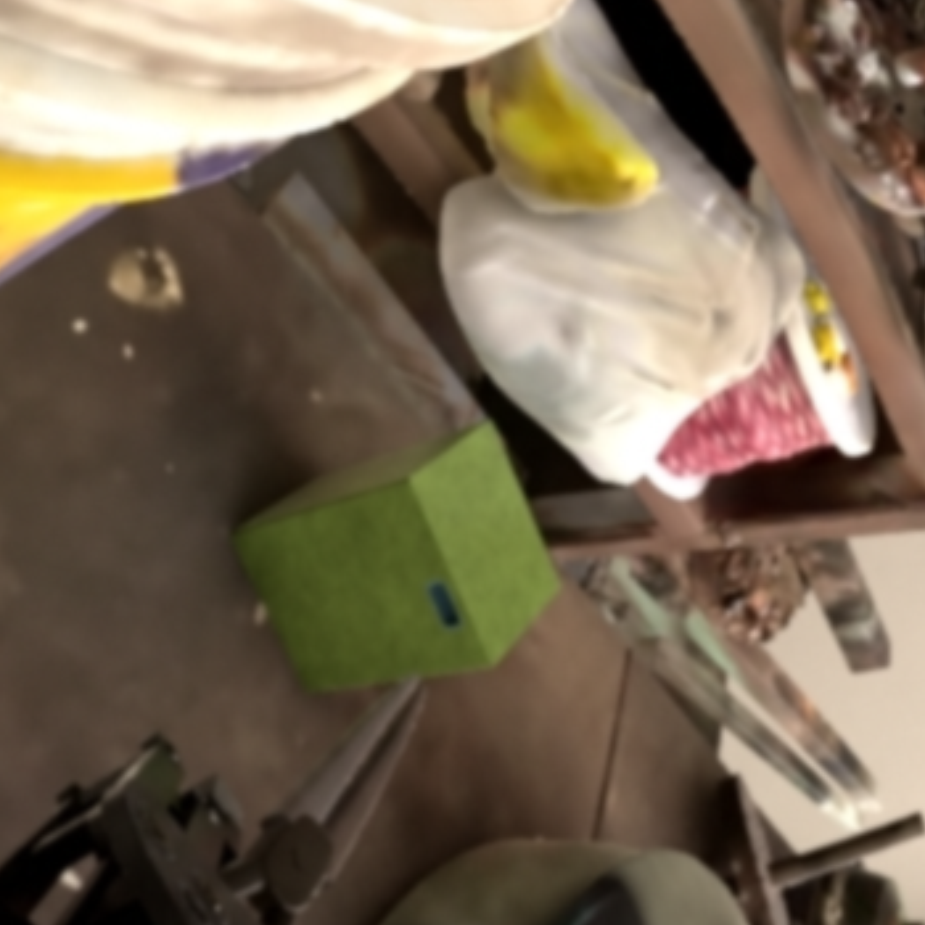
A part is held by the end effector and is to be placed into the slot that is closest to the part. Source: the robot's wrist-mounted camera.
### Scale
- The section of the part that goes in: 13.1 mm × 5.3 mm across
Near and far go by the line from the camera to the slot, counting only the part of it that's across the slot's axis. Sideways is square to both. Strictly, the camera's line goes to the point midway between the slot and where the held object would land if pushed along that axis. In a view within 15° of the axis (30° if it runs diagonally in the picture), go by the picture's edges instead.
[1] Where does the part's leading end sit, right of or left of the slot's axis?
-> Right

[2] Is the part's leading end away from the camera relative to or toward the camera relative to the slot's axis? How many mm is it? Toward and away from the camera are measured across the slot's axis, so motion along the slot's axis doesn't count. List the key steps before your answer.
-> Leading end at (418, 681), slot at (444, 605)
Gap along the axis ≈ 26.6 mm
Pushed straight in, it lands at (463, 634)
Its miss has a component of 7.5 px away from the camera
Scale that way ≈ 2.57 px/mm
Offset = 7.5 / 2.57 = 2.9 mm
Answer: Away, 2.9 mm

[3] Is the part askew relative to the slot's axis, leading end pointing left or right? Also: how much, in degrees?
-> Left, 4°

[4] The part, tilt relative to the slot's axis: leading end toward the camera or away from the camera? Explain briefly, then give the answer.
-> Leading end at (418, 681)
50 mm back along its center line: (352, 776)
If it were straight, that would be at (313, 789)
The difference has a component of 30.9 px toward the camera
At about 2.55 px/mm, that's 30.9 / 2.55 = 12.1 mm
Its rear end leans asin(12.1 / 50) = 14° that way, so its leading end points away from the camera
Answer: Away
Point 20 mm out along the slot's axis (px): (409, 638)
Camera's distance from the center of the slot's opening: 28.2 cm
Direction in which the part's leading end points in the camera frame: [0.32, -0.27, 0.91]
